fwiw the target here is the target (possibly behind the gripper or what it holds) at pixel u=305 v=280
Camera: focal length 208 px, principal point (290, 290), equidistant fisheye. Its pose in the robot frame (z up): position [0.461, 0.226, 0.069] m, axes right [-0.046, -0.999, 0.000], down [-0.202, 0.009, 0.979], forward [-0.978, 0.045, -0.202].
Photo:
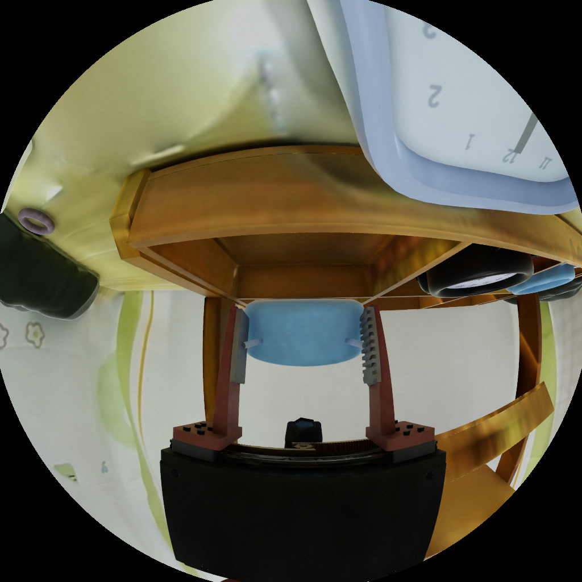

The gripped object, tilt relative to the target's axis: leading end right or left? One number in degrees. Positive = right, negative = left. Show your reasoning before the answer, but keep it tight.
Leading end at (304, 300)
30 mm back along its center line: (304, 340)
If it were straight, that would be at (304, 341)
The difference has a component of 0.2 px left
At about 1.37 px/mm, that's 0.2 / 1.37 = 0.1 mm
Its rear end leans asin(0.1 / 30) = 0° that way
Answer: 0
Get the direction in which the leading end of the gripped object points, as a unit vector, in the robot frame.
[0.14, 0.00, -0.99]
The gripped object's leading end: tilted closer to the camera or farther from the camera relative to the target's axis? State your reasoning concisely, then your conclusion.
If it were straight, the gripped object would be seen about 81° from end-on
It's seen about 89° from end-on
Its rear end leans 89 - 81 = 8° farther from the camera, so its leading end points closer to the camera
Answer: closer
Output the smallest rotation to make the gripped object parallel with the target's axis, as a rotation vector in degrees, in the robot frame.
[0, 8, 0]
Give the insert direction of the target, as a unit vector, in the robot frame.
[0.00, 0.00, -1.00]
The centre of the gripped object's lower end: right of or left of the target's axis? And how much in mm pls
left, 0.6 mm
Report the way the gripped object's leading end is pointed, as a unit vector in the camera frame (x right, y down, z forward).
[-0.01, -1.00, 0.07]
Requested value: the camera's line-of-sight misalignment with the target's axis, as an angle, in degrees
76°
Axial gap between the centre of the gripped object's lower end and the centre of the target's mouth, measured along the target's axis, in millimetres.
6.3 mm
